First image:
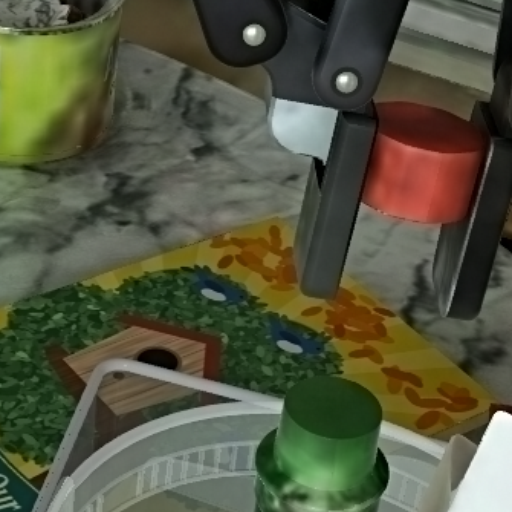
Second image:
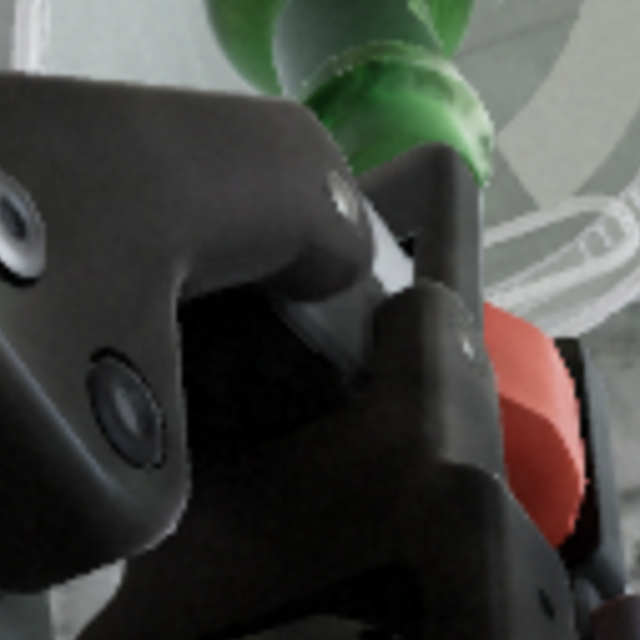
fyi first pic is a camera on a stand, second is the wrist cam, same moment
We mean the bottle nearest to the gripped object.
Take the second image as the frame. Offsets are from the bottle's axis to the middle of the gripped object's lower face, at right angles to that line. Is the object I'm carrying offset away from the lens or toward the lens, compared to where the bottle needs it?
It's offset toward the lens.
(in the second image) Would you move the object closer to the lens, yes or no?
No
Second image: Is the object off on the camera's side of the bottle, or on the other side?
the camera's side
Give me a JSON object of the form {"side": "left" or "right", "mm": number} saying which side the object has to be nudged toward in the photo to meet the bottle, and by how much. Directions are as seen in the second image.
{"side": "right", "mm": 1.9}
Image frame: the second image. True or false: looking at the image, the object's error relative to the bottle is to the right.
False
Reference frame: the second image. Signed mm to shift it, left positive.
-1.9 mm
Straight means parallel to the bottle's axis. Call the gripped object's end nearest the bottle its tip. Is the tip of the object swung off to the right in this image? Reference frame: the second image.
Yes.
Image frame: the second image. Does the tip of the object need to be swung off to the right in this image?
No.
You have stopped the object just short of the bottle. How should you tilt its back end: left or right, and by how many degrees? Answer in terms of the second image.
Right, 10°
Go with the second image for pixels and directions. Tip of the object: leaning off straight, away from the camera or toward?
Away
